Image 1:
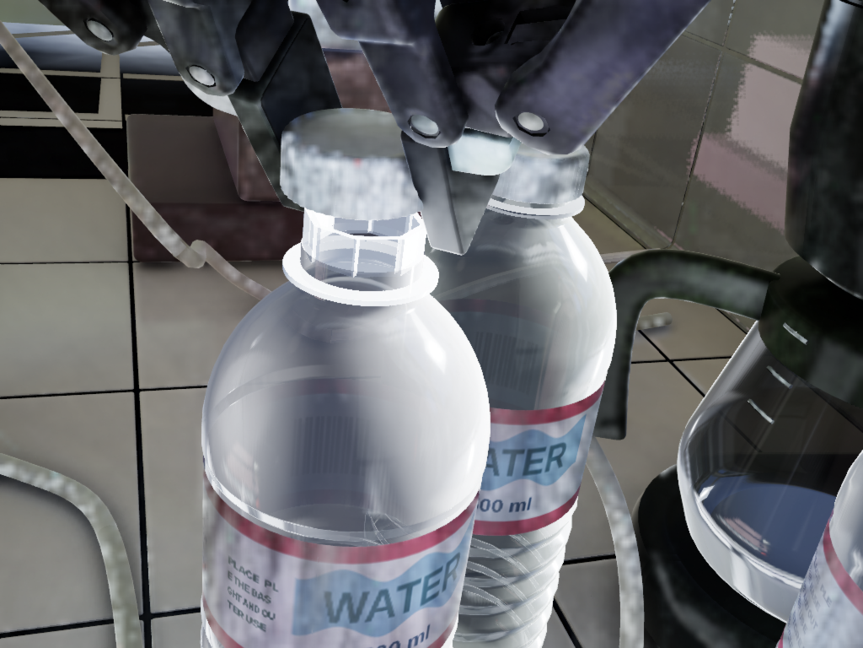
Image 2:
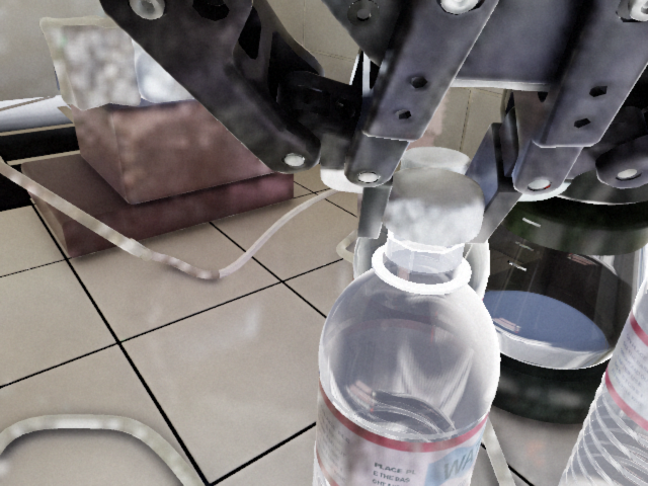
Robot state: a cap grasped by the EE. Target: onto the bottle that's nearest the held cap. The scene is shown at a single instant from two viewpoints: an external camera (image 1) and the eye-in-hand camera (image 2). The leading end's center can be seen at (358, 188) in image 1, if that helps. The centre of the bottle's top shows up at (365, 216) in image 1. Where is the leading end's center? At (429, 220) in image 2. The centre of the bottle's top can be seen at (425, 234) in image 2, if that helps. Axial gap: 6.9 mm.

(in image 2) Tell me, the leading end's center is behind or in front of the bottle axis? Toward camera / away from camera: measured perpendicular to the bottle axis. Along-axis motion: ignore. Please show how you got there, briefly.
Image 2: leading end at (429, 220), bottle at (425, 234)
Image 1: leading end at (358, 188), bottle at (365, 216)
Let g be the gap along the axis, d the offset away from image 2's camera, and s the offset to the right in image 2
s ≈ 0.4 mm
In image 2 it looks 4.5 mm out along the axis: 0.89 g + 0.45 d = 4.5
In image 1 it looks -1.9 mm across the axis (right is positive): 0.6 d + 0.8 s = -1.9
Solving: g = 6.9 mm, d = -3.7 mm
Final answer: In front
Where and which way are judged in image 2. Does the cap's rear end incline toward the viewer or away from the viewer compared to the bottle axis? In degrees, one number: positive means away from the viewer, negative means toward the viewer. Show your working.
Leading end at (429, 220)
10 mm back along its center line: (434, 190)
If it were straight, that would be at (434, 189)
The difference has a component of 0.8 px toward the viewer
At about 1.29 px/mm, that's 0.8 / 1.29 = 0.6 mm
Its rear end leans asin(0.6 / 10) = 3° that way, so its leading end points away from the viewer
Final answer: -3
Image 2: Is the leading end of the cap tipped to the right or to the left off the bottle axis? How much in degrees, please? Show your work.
Leading end at (429, 220)
10 mm back along its center line: (434, 190)
If it were straight, that would be at (434, 189)
The difference has a component of 0.5 px to the right
At about 3.51 px/mm, that's 0.5 / 3.51 = 0.1 mm
Its rear end leans asin(0.1 / 10) = 1° that way, so its leading end points to the left
Final answer: Left, 1°
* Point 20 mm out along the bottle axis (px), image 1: (374, 117)
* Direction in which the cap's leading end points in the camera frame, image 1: [-0.10, 0.85, 0.51]
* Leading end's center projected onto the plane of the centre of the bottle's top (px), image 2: (426, 240)
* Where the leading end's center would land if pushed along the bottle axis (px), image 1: (355, 221)
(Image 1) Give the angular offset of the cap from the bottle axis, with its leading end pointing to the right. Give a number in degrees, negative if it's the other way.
+1
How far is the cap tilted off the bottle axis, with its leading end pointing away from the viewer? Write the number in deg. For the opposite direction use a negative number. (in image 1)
+3
